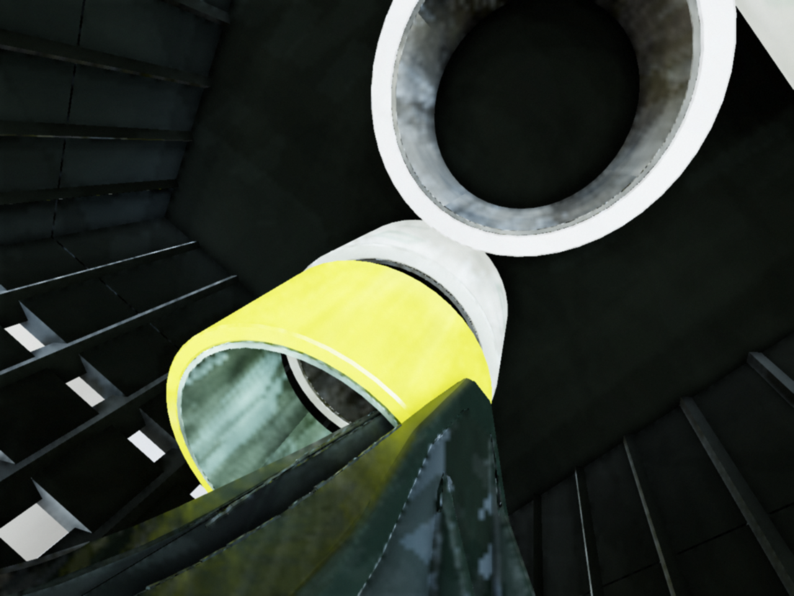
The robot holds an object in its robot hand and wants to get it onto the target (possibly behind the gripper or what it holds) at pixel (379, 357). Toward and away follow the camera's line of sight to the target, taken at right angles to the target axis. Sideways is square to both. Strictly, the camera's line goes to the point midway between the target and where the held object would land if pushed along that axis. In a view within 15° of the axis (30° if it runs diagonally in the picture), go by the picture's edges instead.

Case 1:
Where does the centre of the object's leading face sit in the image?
(368, 376)

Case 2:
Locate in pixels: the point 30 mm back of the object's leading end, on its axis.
(325, 434)

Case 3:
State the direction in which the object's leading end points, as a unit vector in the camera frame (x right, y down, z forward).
[0.36, -0.40, 0.85]

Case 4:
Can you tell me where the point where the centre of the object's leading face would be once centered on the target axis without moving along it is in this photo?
(367, 374)

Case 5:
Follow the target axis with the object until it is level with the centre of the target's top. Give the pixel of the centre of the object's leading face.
(380, 359)

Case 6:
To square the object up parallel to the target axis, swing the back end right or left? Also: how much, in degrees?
0°

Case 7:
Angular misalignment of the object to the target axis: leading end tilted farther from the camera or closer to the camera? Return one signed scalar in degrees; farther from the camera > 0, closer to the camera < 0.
-4

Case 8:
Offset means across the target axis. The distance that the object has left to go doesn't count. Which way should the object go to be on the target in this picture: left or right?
left
